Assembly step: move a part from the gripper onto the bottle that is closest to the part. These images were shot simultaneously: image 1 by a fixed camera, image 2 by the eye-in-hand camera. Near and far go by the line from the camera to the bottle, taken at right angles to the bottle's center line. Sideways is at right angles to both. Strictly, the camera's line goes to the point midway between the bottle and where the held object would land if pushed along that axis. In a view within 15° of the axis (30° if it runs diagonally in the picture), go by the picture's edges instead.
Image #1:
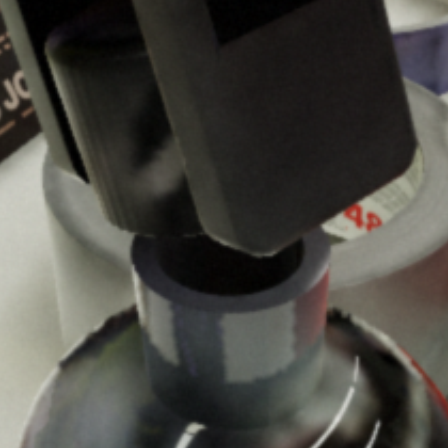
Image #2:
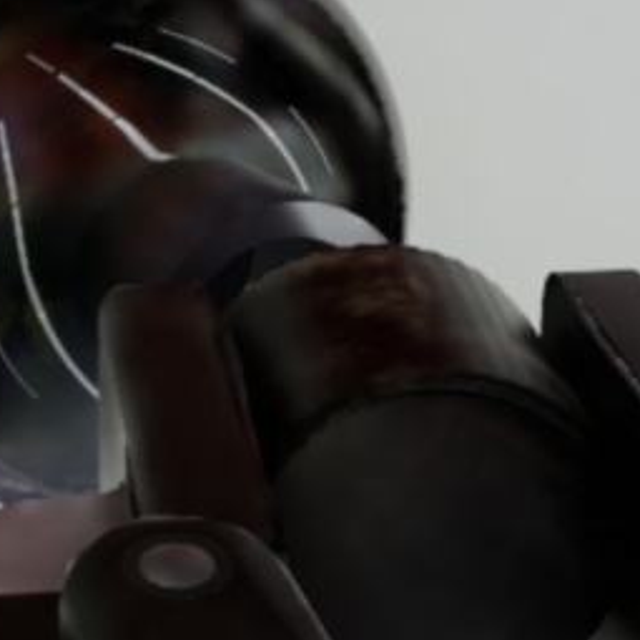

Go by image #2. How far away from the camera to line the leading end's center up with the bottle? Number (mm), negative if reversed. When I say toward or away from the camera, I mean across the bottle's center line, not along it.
-1.6
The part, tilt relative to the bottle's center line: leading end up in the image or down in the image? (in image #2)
Up
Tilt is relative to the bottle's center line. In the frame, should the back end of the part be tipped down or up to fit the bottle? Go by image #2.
up
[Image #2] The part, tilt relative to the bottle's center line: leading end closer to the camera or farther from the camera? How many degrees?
Farther, 7 degrees
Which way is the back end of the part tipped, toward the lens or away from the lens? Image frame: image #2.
Toward the lens
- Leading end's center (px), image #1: [218, 172]
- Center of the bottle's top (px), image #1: [228, 248]
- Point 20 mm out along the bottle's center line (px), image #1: [221, 96]
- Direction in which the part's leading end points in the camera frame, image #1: [0.36, 0.87, 0.33]
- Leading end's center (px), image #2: [362, 409]
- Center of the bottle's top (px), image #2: [283, 340]
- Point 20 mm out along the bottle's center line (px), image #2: [408, 435]
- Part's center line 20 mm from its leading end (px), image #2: [426, 560]
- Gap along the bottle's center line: 11.5 mm
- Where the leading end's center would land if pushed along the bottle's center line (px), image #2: [293, 357]
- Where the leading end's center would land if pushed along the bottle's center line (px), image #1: [223, 256]
